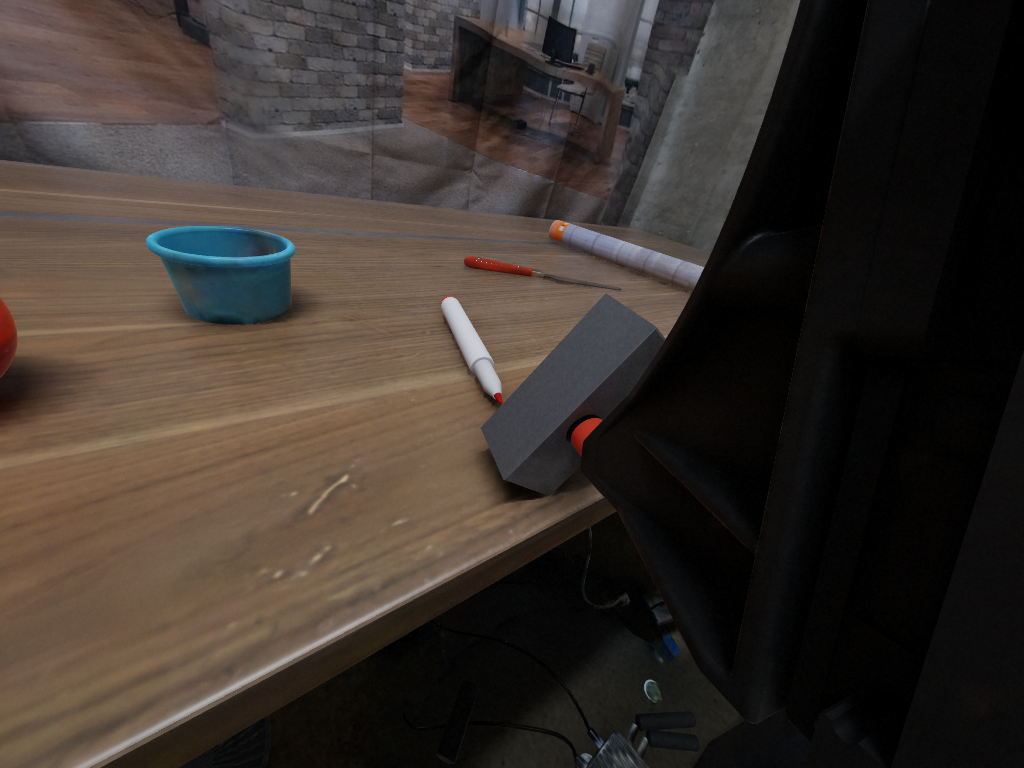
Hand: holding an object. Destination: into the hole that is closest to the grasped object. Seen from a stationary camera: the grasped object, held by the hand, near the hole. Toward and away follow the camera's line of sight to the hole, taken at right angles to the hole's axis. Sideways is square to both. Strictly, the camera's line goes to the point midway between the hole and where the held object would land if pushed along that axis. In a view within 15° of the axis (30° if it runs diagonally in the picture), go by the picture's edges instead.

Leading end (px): [587, 432]
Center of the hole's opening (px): [584, 430]
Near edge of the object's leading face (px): [580, 422]
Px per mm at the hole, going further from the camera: 1.5
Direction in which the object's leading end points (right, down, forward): [-0.34, -0.57, 0.75]
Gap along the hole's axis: 2 mm
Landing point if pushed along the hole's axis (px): [584, 428]
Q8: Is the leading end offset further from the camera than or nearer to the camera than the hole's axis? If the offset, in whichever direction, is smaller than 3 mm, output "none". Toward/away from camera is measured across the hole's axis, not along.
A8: none
